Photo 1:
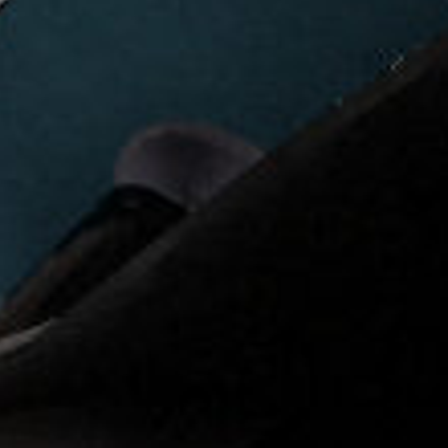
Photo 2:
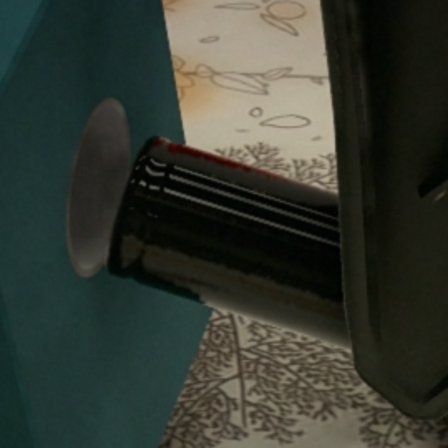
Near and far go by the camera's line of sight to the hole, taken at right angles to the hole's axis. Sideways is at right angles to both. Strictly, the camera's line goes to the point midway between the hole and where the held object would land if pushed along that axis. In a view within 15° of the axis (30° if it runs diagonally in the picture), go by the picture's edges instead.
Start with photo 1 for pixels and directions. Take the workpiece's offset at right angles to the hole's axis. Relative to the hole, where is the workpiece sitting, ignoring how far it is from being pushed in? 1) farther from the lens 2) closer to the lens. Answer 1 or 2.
1
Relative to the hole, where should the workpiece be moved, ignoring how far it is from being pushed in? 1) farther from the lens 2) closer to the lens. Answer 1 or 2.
2
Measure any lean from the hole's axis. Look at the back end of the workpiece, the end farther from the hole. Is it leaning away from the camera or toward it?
Away
